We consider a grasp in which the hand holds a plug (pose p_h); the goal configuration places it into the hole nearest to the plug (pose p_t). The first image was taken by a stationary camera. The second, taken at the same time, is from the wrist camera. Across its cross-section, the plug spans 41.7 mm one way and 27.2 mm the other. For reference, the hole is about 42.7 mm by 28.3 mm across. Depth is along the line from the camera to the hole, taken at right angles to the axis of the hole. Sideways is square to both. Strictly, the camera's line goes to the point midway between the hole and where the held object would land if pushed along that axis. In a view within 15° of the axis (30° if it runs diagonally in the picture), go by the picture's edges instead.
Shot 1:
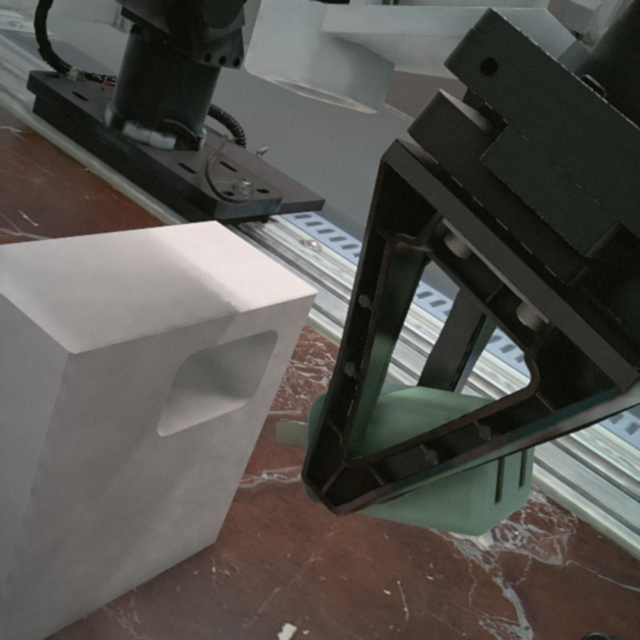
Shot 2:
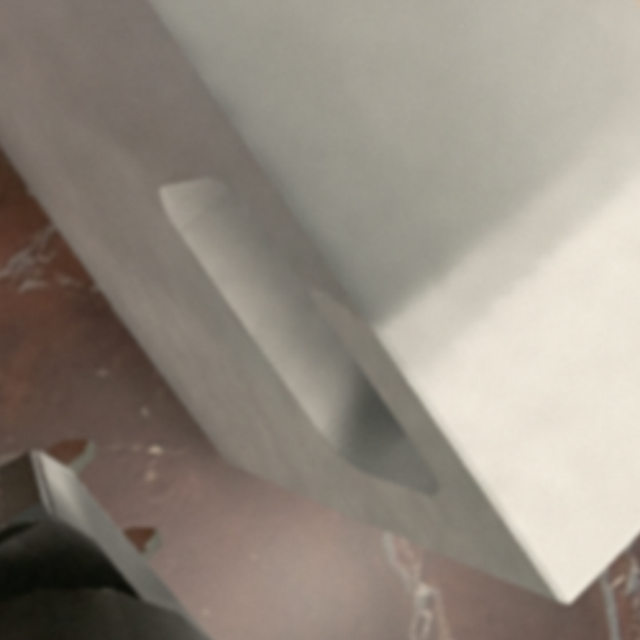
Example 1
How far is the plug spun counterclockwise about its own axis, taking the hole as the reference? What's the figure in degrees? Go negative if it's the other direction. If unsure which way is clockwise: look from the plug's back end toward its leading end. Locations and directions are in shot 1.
-10
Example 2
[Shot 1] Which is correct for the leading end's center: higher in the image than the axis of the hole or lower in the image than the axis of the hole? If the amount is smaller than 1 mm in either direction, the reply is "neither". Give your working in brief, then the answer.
Leading end at x=289, y=426, hole at x=220, y=381
Gap along the axis ≈ 25.8 mm
Pushed straight in, it lands at x=222, y=373
Its miss has a component of 6.8 px toward the top of the picture
Scale that way ≈ 3.59 px/mm
Offset = 6.8 / 3.59 = 1.9 mm
Answer: Higher
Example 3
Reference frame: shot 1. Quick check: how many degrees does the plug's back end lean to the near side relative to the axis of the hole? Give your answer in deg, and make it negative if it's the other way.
12
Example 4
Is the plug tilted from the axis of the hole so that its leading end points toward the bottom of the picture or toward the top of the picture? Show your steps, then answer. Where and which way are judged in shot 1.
Leading end at x=289, y=426
50 mm back along its center line: x=467, y=460
If it were straight, that would be at x=440, y=544
The difference has a component of 81.6 px toward the top of the picture
At about 4.16 px/mm, that's 81.6 / 4.16 = 19.6 mm
Its back end leans asin(19.6 / 50) = 23° that way, so its leading end points toward the bottom of the picture
Answer: Down
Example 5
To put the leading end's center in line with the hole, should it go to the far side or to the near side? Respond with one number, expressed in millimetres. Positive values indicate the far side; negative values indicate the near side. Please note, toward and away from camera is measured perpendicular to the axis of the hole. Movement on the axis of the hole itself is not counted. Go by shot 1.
1.9
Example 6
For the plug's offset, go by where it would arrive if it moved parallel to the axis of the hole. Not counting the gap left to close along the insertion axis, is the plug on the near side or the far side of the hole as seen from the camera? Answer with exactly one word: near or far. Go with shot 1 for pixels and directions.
near
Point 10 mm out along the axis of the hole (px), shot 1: x=246, y=401
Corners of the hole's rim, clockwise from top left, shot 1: x=182, y=355, x=283, y=326, x=252, y=402, x=152, y=441
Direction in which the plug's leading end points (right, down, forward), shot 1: [-0.86, -0.10, 0.49]
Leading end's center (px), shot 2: x=113, y=486
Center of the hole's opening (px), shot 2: x=293, y=339
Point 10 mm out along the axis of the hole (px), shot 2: x=224, y=396
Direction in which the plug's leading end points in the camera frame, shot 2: [0.49, -0.49, 0.72]
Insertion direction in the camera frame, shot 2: [0.76, -0.54, 0.36]
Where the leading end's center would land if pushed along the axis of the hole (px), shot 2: x=300, y=337
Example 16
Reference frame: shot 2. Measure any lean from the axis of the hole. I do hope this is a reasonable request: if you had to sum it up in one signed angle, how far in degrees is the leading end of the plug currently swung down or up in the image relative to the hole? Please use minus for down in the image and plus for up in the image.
+11°
